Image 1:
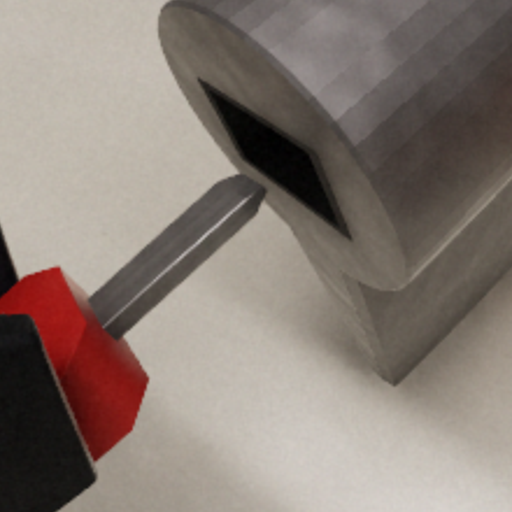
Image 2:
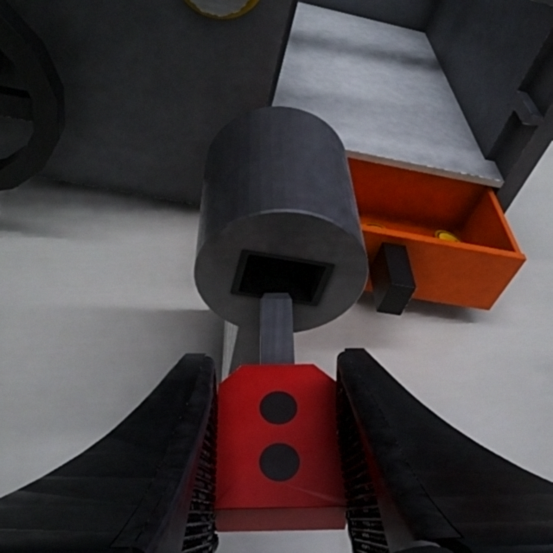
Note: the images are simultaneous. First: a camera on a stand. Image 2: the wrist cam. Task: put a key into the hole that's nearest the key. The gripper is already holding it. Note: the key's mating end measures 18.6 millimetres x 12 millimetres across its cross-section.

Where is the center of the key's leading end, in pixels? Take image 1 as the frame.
(254, 181)

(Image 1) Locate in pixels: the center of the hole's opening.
(272, 156)

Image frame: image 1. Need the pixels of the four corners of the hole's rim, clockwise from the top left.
(207, 88), (307, 152), (340, 228), (246, 158)

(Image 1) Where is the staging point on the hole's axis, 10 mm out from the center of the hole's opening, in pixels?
(211, 207)

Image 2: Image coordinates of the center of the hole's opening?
(281, 279)

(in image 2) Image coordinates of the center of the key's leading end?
(276, 293)

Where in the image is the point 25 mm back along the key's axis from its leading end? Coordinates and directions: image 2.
(277, 375)

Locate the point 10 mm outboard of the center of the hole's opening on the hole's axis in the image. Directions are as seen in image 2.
(282, 307)

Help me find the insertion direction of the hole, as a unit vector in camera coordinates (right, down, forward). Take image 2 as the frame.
[-0.03, -0.71, 0.71]

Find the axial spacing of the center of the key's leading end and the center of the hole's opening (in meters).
0.0034

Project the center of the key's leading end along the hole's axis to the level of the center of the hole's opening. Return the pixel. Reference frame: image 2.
(275, 284)

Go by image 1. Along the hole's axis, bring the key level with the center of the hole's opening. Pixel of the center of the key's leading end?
(273, 164)

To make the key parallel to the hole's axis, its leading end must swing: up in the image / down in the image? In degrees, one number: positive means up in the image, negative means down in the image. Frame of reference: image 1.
-1

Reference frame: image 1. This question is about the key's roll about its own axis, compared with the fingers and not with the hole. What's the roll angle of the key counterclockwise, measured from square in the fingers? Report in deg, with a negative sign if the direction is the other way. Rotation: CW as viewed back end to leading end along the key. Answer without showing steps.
0

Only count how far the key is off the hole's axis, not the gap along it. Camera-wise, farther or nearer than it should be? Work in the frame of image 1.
Farther

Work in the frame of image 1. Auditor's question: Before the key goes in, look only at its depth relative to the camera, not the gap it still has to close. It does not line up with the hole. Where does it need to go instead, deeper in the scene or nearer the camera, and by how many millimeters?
Nearer the camera, 2.3 mm

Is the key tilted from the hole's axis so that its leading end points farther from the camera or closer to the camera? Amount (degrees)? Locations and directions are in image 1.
2° closer

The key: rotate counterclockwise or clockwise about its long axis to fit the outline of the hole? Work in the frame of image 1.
Clockwise

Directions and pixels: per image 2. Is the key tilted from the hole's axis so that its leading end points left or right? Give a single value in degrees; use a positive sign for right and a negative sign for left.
+1
